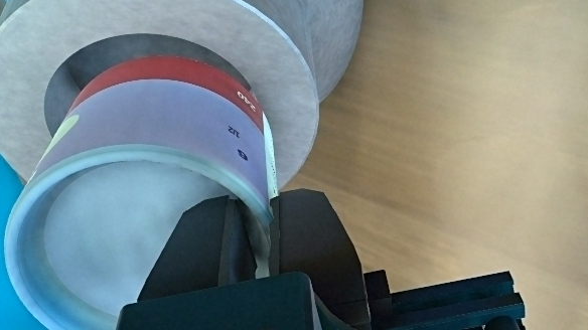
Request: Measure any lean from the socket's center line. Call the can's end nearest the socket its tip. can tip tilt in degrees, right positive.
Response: 3
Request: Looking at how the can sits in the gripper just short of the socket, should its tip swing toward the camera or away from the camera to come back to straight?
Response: Its tip should swing 12° toward the camera.
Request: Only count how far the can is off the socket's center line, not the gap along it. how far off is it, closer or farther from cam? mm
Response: farther, 3.3 mm
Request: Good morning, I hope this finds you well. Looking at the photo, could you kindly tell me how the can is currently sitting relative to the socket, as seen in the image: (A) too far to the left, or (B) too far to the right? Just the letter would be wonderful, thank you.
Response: B
